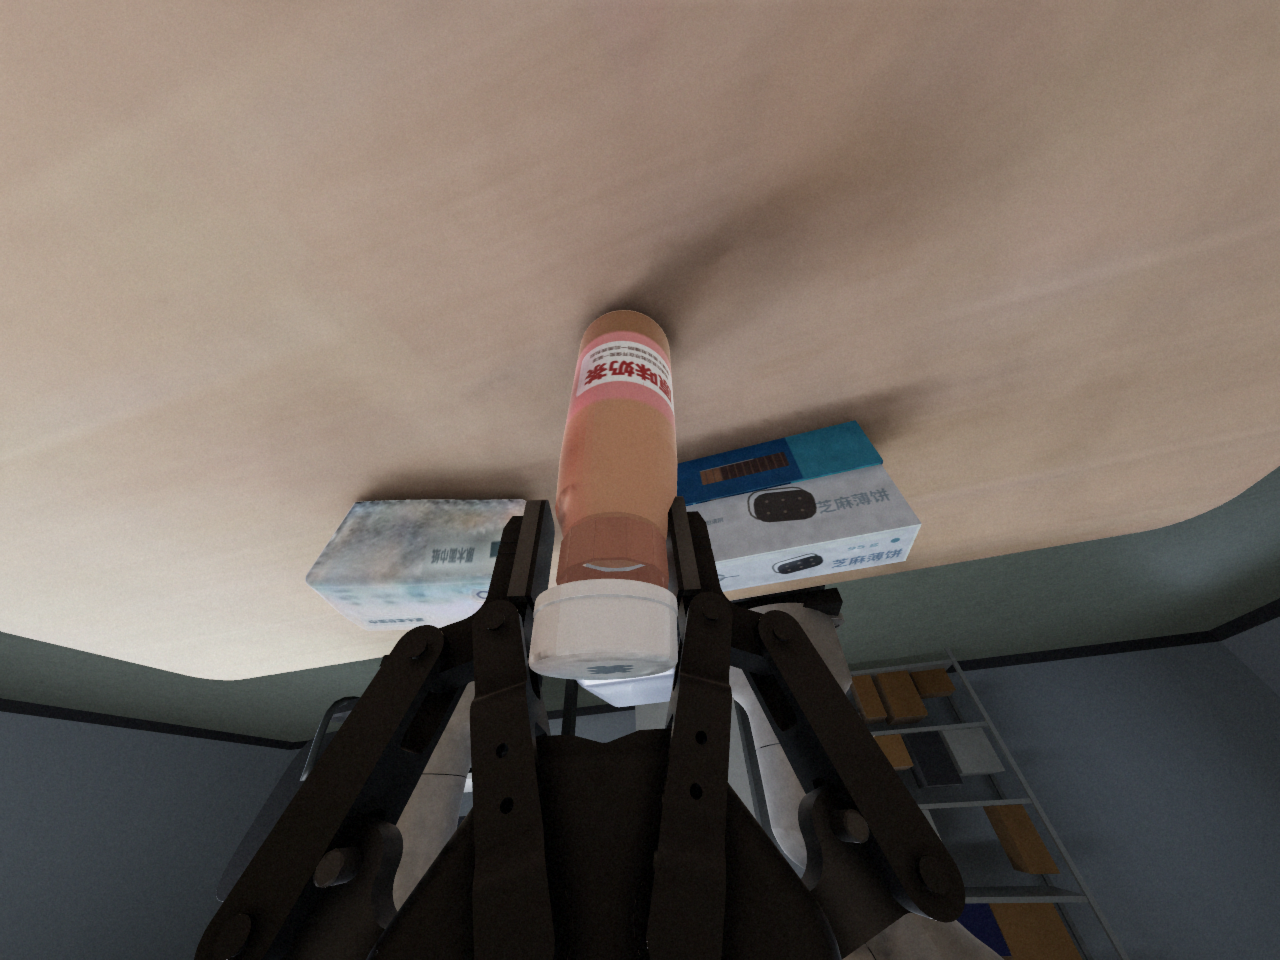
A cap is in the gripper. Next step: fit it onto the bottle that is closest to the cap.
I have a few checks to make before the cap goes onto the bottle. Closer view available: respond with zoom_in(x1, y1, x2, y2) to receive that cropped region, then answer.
zoom_in(500, 490, 750, 740)
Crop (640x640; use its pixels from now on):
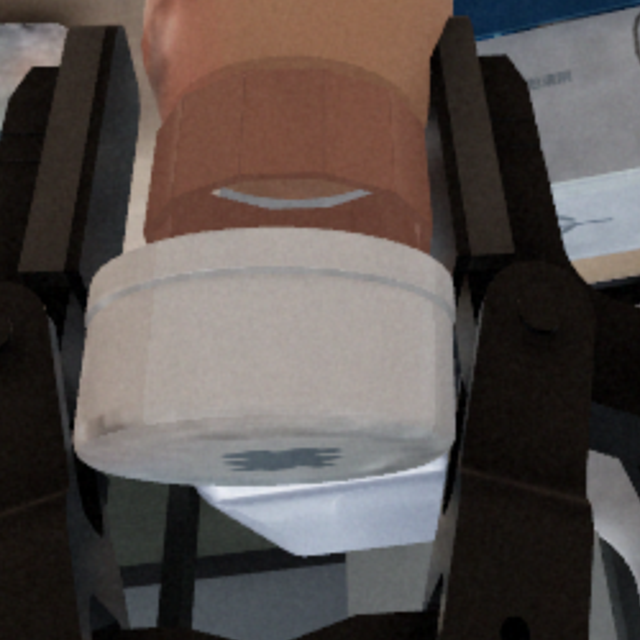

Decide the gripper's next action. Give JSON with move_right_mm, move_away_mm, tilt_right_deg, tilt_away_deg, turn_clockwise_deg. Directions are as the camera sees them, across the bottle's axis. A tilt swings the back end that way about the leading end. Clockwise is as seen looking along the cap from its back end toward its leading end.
{"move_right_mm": 1.8, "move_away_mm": 2.6, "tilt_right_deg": 0, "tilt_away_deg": -7, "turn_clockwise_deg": 0}
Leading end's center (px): [274, 292]
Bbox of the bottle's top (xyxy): [143, 173, 433, 309]
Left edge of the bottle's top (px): [143, 250]
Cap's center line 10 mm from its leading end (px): [272, 385]
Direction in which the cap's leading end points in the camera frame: [-0.03, -0.81, 0.58]
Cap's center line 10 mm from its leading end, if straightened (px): [272, 381]
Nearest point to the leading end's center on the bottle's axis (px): [289, 301]
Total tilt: 7°
